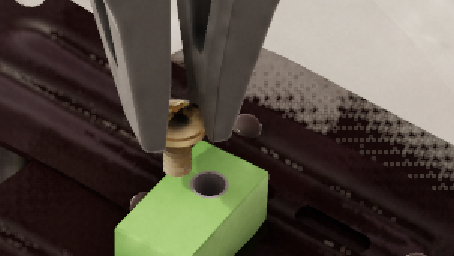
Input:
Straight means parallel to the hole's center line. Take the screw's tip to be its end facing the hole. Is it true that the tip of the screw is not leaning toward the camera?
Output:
No
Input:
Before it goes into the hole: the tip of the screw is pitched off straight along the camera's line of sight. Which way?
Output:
Toward the lens
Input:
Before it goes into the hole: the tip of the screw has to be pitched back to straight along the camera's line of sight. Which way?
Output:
Away from the lens
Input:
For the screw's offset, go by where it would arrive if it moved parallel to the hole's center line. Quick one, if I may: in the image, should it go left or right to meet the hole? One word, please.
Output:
right
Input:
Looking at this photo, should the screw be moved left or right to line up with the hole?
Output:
It should be moved right.
